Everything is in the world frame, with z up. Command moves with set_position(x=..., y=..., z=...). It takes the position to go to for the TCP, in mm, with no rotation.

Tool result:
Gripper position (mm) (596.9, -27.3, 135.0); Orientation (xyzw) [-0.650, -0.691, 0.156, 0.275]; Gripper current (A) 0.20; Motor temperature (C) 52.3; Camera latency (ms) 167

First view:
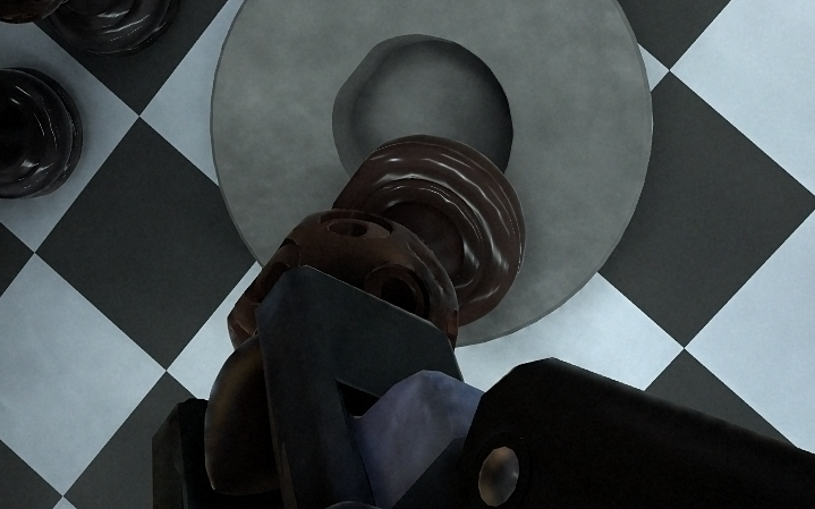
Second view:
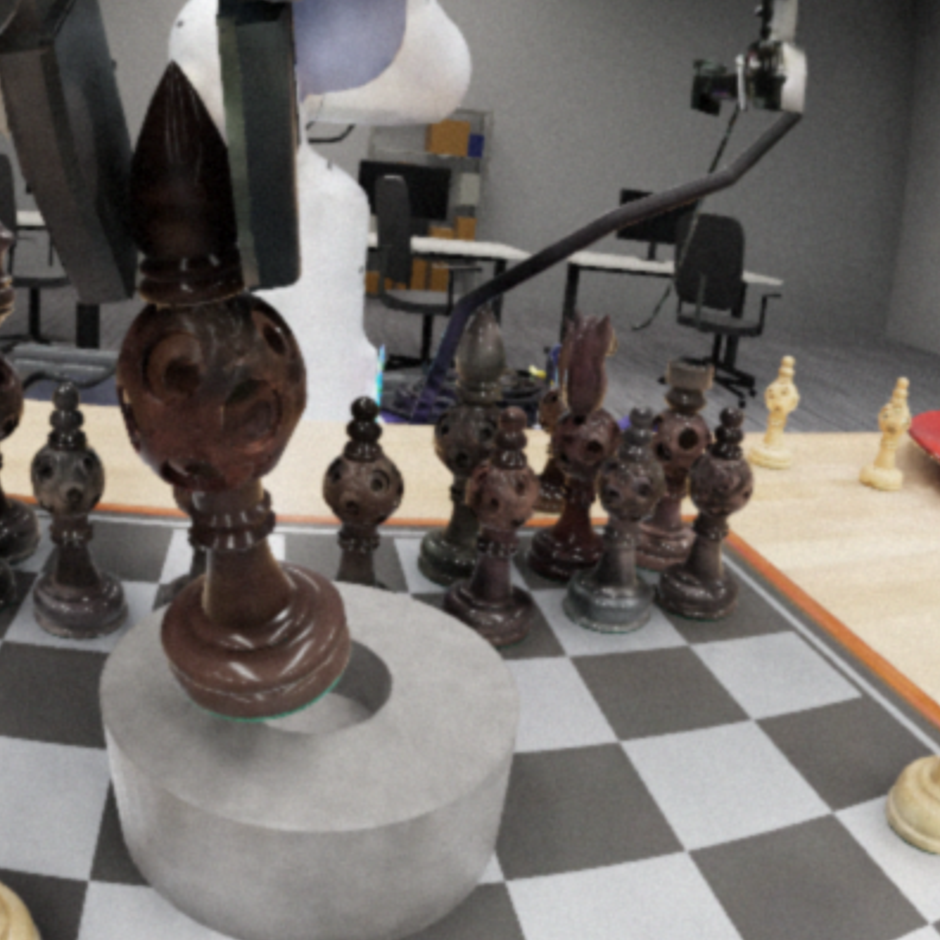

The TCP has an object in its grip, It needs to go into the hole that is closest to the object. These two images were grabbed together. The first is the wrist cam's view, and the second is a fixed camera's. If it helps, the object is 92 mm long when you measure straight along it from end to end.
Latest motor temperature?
52.3 C
